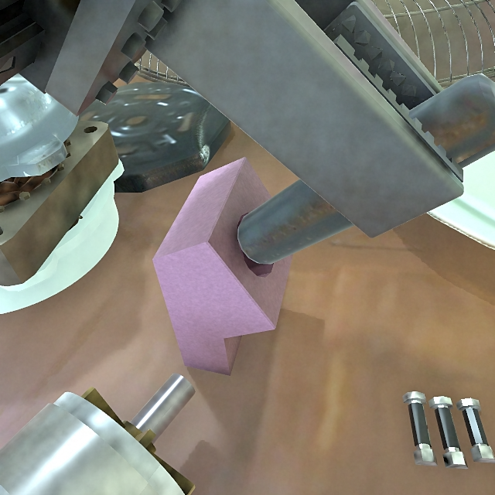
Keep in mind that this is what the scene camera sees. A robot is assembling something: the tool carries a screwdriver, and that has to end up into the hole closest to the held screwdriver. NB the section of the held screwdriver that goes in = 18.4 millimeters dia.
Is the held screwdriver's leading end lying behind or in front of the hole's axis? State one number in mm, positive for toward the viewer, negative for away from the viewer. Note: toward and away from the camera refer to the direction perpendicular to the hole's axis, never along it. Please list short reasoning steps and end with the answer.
Leading end at (254,241), hole at (256,244)
Gap along the axis ≈ 1.9 mm
Pushed straight in, it lands at (249,243)
Its miss has a component of 6.2 px toward the viewer
Scale that way ≈ 1.48 px/mm
Offset = 6.2 / 1.48 = 4.2 mm
Final answer: 4.2

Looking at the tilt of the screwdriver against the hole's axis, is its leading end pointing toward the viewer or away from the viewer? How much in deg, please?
away, 14°

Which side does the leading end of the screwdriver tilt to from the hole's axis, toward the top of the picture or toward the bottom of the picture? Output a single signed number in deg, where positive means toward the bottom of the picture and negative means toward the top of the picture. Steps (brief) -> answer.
Leading end at (254,241)
50 mm back along its center line: (382,170)
If it were straight, that would be at (408,194)
The difference has a component of 29.2 px toward the top of the picture
At about 3.86 px/mm, that's 29.2 / 3.86 = 7.6 mm
Its back end leans asin(7.6 / 50) = 9° that way, so its leading end points toward the bottom of the picture
Final answer: 9
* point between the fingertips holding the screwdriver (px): (416,174)
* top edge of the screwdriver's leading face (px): (244,219)
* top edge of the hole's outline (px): (246,212)
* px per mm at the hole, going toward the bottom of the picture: 2.9
